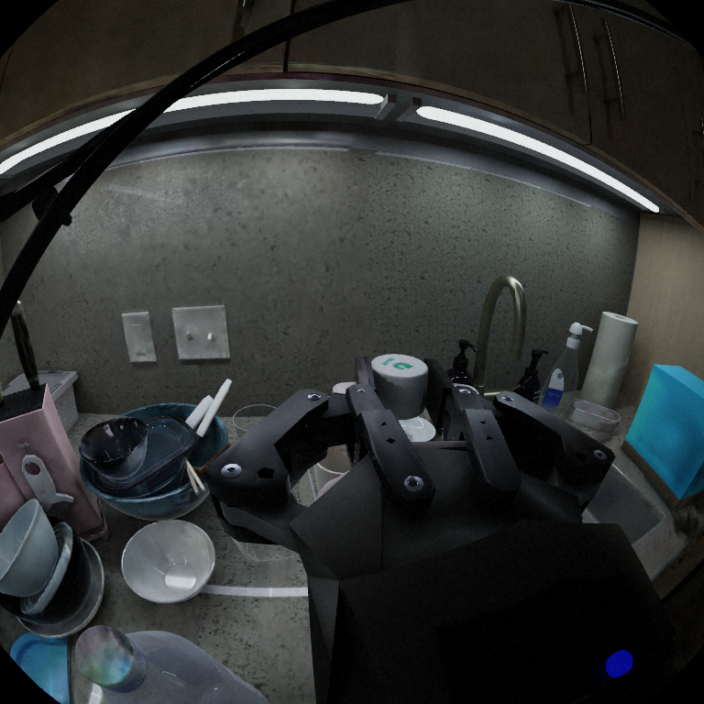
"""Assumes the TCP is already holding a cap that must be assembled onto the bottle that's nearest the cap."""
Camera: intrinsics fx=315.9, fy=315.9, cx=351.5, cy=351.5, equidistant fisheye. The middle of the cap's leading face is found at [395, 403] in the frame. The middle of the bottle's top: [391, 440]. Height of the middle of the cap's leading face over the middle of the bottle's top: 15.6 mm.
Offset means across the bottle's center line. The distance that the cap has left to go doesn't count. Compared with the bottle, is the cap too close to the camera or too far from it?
Too far
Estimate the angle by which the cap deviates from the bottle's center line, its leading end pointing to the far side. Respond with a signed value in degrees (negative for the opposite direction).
1
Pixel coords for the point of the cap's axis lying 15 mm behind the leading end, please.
[397, 378]
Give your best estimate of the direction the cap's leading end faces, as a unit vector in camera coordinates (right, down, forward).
[-0.04, 0.92, 0.38]
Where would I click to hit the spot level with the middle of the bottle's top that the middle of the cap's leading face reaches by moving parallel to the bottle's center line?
[392, 427]
